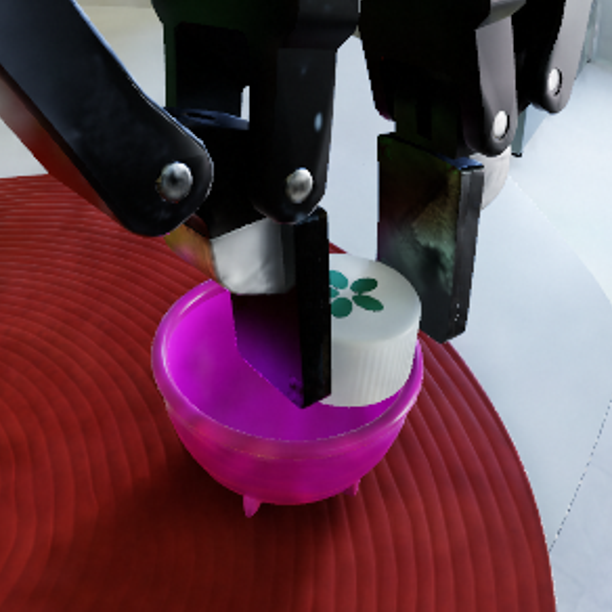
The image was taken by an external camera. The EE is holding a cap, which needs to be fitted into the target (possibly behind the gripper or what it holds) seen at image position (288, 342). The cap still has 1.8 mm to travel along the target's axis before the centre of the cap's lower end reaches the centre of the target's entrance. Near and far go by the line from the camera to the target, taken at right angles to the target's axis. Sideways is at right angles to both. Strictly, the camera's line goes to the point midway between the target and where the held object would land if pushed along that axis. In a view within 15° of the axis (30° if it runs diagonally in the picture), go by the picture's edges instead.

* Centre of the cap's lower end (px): (340, 357)
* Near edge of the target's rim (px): (275, 438)
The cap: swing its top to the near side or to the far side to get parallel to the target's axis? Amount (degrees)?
1.5° to the near side
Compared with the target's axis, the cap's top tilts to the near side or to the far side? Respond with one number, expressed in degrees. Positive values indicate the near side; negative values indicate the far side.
-1.5
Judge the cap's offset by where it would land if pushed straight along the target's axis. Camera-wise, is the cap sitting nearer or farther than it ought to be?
nearer
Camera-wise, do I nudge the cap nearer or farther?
farther
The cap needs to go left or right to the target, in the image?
Left
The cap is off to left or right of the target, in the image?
Right
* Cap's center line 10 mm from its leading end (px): (344, 318)
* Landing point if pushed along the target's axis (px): (339, 363)
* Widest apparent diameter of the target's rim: 245 px
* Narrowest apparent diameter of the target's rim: 168 px
